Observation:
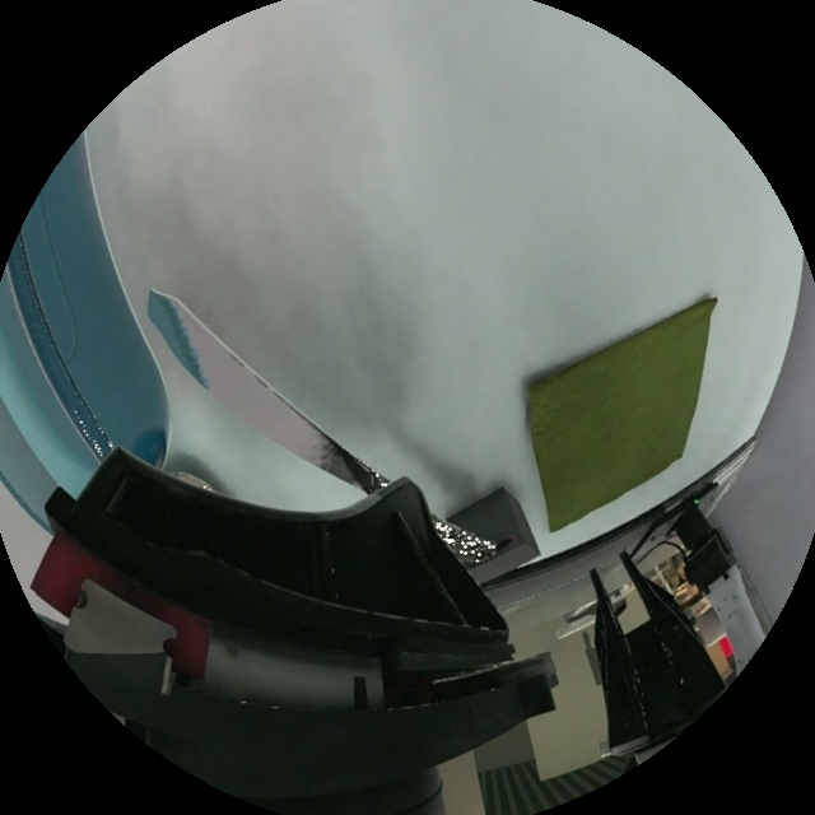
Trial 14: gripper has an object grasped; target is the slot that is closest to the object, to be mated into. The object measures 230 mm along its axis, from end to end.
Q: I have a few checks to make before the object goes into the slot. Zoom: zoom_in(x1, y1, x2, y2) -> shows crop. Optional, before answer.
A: zoom_in(390, 470, 520, 600)
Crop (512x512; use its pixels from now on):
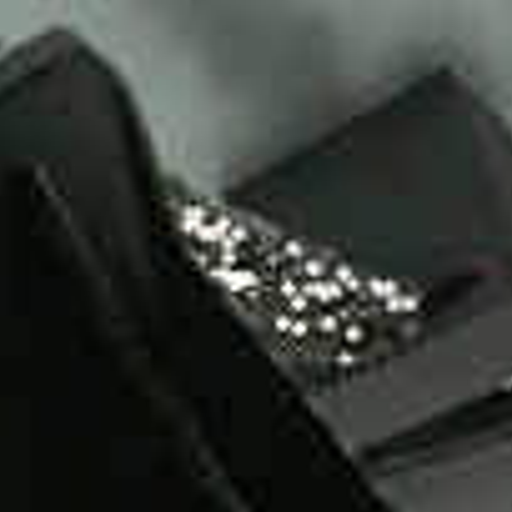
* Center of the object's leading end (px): (393, 345)
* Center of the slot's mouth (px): (417, 309)
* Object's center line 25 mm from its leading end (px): (317, 304)
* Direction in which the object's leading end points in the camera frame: [0.66, 0.61, 0.44]
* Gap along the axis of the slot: 0.8 mm
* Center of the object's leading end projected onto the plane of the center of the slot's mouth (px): (395, 346)
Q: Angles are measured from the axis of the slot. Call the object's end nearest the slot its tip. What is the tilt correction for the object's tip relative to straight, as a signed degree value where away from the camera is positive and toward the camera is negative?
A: +2°
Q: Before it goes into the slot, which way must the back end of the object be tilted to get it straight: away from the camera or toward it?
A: The back end must be tilted 2° toward the camera.
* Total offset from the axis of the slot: 7.5 mm
